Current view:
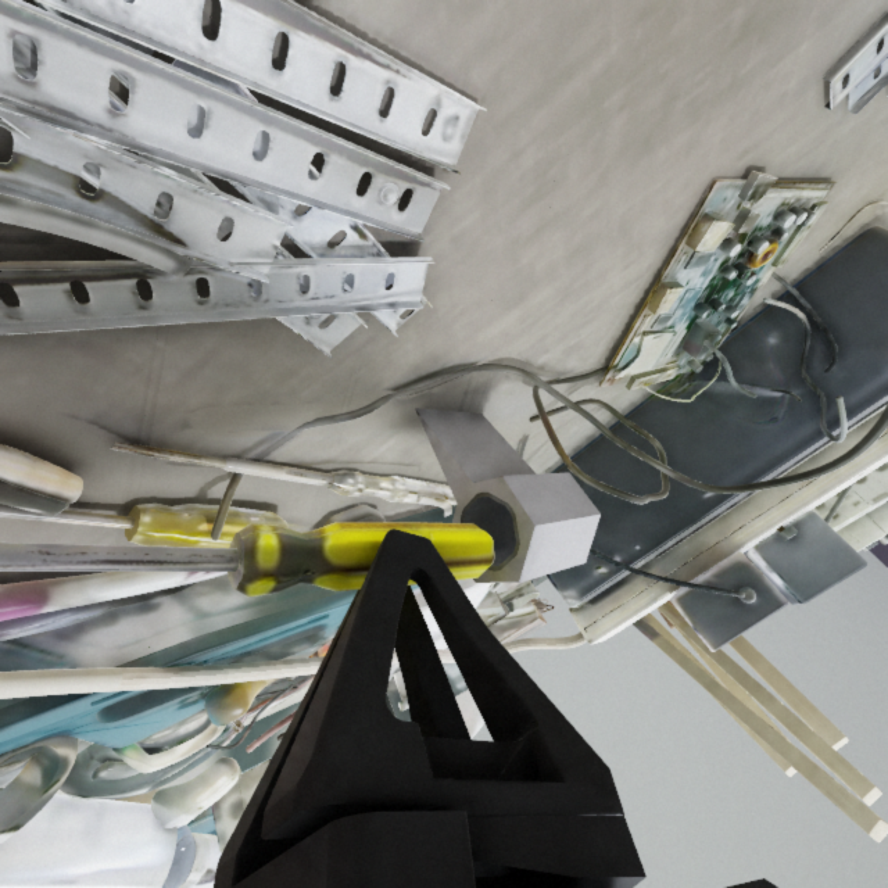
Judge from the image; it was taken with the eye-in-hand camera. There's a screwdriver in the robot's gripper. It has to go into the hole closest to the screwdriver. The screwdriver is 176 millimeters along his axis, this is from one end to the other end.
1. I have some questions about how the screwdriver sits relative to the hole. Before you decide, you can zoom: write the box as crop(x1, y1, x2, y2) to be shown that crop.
crop(250, 360, 560, 670)
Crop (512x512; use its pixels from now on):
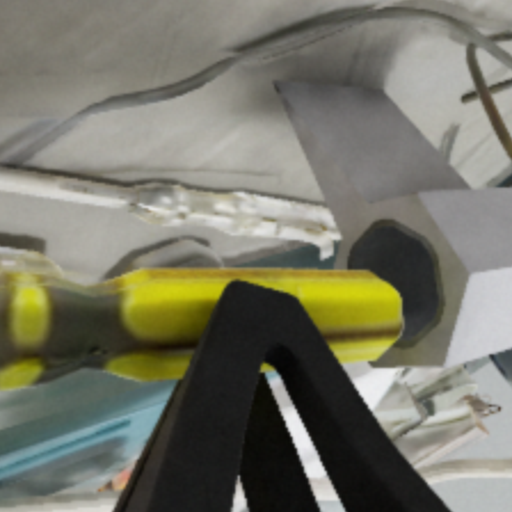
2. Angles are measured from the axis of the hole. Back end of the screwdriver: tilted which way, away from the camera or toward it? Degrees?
Away from the camera, 4°
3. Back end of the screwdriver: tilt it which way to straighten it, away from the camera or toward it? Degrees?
Toward the camera, 4°
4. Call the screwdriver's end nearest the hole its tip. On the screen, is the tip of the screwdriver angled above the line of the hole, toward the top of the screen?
No
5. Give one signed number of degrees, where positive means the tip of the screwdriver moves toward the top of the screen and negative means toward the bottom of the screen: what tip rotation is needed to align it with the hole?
8
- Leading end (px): [387, 315]
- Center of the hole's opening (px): [393, 282]
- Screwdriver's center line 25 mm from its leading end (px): [297, 317]
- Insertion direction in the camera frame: [0.72, 0.01, 0.69]
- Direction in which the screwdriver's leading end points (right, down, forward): [0.79, 0.12, 0.61]
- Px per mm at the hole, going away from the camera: 3.3
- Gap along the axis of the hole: 3 mm
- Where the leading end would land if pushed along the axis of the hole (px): [397, 313]
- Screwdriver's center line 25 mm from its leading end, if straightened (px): [305, 332]
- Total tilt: 9°
